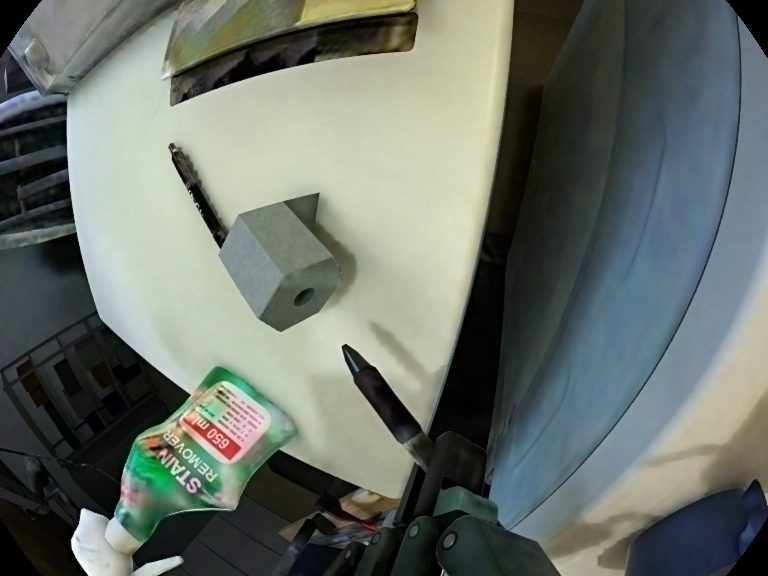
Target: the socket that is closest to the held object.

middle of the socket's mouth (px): (304, 297)
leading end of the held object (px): (343, 345)
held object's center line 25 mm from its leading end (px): (377, 392)
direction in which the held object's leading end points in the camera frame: [-0.58, -0.70, 0.41]
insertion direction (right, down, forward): [-0.66, -0.68, 0.32]
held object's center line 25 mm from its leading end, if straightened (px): (382, 389)
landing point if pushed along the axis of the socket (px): (304, 297)
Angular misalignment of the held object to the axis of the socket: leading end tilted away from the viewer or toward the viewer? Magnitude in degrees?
4.4 deg away
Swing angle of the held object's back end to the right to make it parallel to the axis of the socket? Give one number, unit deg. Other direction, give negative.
5.4
